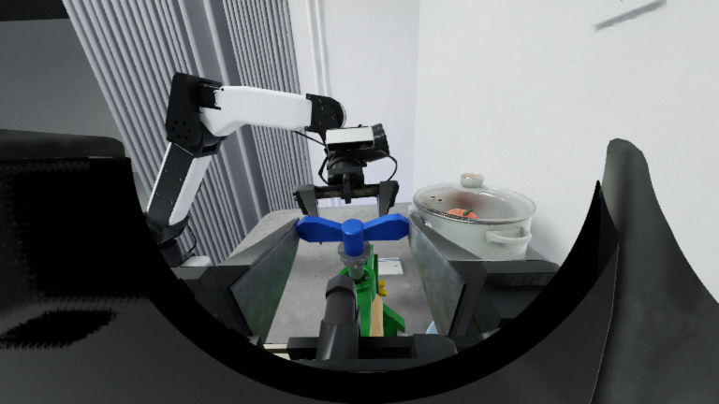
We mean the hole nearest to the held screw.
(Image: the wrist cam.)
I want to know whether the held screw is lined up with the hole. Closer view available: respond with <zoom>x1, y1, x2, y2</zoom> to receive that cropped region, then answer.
<zoom>300, 220, 400, 320</zoom>
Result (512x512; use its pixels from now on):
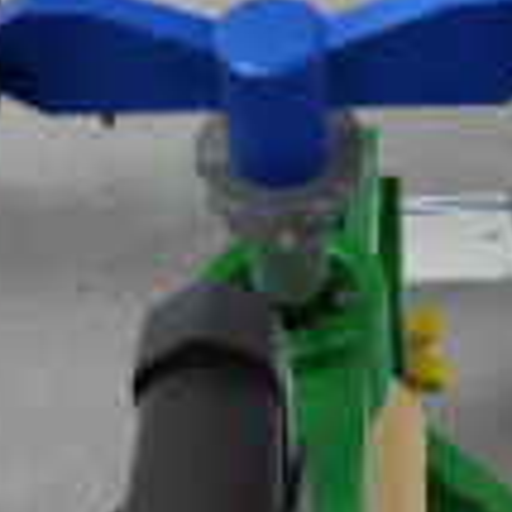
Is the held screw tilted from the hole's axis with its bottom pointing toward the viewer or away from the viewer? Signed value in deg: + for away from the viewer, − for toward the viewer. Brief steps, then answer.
If it were straight, the held screw would be seen about 50° from end-on
It's seen about 35° from end-on
Its upper end leans 50 - 35 = 15° toward the viewer, so its bottom points away from the viewer
=> 15
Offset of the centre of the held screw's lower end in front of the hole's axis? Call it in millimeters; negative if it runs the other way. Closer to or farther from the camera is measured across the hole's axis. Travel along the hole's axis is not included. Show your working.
Bottom at (290, 276), hole at (291, 281)
Gap along the axis ≈ 2.7 mm
Pushed straight in, it lands at (291, 290)
Its miss has a component of 8.7 px toward the viewer
Scale that way ≈ 4.35 px/mm
Offset = 8.7 / 4.35 = 2.0 mm
=> 2.0
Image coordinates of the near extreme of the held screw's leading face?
(293, 311)
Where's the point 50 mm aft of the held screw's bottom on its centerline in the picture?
(271, 42)
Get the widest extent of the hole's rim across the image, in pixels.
128 px
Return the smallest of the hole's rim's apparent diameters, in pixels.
86 px
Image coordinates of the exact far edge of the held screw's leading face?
(288, 244)
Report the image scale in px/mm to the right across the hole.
6.3
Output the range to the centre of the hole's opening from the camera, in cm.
18.1 cm
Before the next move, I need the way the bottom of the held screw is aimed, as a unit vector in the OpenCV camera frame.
[0.04, 0.80, 0.60]
